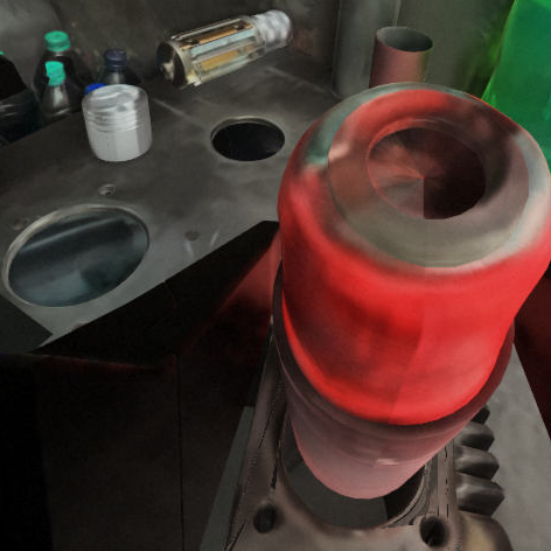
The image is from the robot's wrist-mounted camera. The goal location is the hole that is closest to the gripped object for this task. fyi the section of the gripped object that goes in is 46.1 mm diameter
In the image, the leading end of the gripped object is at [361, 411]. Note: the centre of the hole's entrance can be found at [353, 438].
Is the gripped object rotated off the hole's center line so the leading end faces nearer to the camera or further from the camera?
Further
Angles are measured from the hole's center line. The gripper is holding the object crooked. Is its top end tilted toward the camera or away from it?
toward
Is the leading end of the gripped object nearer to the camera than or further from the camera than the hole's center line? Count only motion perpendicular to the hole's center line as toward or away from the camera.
Further
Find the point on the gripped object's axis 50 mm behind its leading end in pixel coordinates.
[373, 366]
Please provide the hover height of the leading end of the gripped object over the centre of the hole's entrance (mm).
8.9 mm
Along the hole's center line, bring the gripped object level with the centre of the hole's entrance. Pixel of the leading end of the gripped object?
[357, 423]
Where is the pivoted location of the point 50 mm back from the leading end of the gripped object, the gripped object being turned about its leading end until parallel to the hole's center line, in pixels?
[386, 323]
